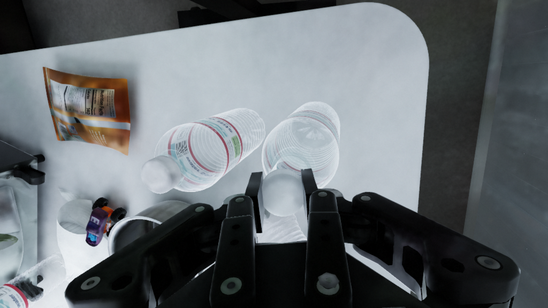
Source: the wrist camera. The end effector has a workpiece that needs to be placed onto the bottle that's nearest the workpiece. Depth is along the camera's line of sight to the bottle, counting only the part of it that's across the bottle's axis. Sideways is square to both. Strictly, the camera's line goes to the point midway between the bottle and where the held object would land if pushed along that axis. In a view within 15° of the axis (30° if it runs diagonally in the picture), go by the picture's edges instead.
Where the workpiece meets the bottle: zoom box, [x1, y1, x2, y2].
[250, 100, 350, 200]
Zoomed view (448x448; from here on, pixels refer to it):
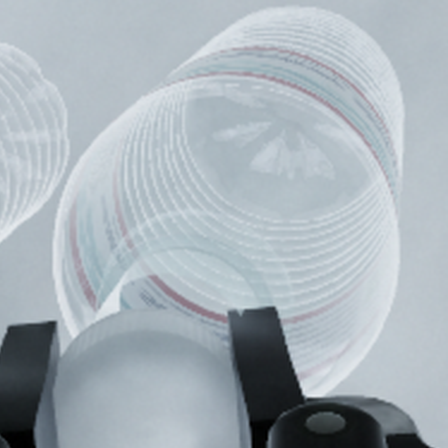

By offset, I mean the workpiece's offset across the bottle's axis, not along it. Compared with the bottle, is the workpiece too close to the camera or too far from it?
Too far

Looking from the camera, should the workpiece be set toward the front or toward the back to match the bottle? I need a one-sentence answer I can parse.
It should be set toward the front.

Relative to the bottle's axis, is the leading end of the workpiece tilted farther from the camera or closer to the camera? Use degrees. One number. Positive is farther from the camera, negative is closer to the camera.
10

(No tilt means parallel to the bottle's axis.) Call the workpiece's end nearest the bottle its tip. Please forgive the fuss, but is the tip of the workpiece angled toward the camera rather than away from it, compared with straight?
No

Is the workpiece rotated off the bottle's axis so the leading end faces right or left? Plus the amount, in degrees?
8° left

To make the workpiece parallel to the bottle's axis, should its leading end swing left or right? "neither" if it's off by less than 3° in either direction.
right
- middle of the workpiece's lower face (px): (147, 401)
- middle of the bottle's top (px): (184, 324)
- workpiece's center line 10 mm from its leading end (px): (147, 426)
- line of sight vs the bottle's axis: 23°
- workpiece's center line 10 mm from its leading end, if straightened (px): (131, 432)
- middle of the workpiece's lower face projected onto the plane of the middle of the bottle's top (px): (169, 358)
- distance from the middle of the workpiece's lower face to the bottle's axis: 6.3 mm
